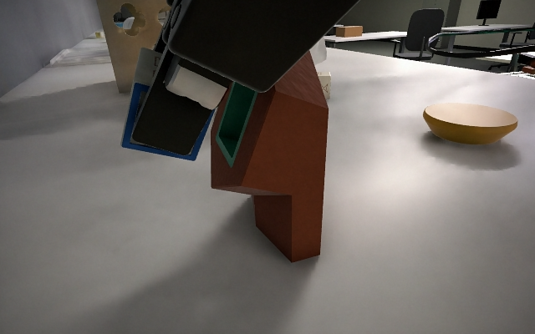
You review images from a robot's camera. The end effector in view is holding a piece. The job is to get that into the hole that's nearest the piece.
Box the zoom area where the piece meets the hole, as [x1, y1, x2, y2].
[70, 50, 300, 280]
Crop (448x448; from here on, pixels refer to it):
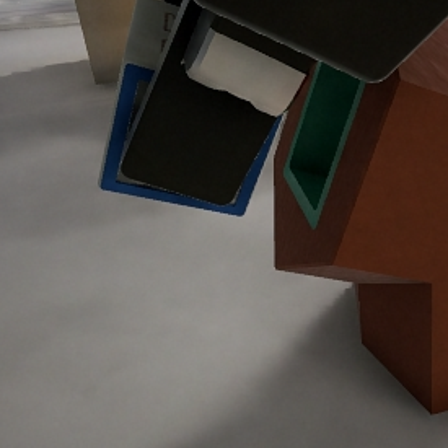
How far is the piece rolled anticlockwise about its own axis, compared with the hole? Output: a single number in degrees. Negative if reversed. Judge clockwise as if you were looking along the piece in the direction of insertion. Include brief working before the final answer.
Across its leading end, its midline runs from (242, 178) to (283, 68)
Matched to the hole, that would run from (243, 188) to (280, 61)
So it's rolled about 18° clockwise
Answer: -18
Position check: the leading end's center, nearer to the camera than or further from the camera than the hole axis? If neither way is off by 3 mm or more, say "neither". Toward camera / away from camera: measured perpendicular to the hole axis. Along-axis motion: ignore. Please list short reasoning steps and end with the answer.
Leading end at (261, 126), hole at (320, 127)
Gap along the axis ≈ 13.7 mm
Pushed straight in, it lands at (318, 142)
Its miss has a component of 1.4 px nearer to the camera
Scale that way ≈ 1.31 px/mm
Offset = 1.4 / 1.31 = 1.1 mm
Answer: neither
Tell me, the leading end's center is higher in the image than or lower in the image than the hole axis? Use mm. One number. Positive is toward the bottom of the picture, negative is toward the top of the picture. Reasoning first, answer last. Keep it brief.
Leading end at (261, 126), hole at (320, 127)
Gap along the axis ≈ 13.7 mm
Pushed straight in, it lands at (318, 142)
Its miss has a component of 14.4 px toward the bottom of the picture
Scale that way ≈ 4.28 px/mm
Offset = 14.4 / 4.28 = 3.4 mm
Answer: 3.4
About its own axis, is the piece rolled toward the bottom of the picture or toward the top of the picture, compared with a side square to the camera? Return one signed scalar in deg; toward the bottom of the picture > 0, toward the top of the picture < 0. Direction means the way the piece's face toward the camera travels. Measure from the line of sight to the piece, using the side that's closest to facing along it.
31
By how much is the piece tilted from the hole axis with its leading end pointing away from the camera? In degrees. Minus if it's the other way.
0
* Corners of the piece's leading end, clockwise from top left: (277, 36), (290, 106), (244, 220), (239, 142)
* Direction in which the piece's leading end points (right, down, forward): [0.89, 0.18, 0.43]
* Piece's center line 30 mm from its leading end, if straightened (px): (118, 87)
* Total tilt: 1 degree
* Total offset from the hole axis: 3.5 mm
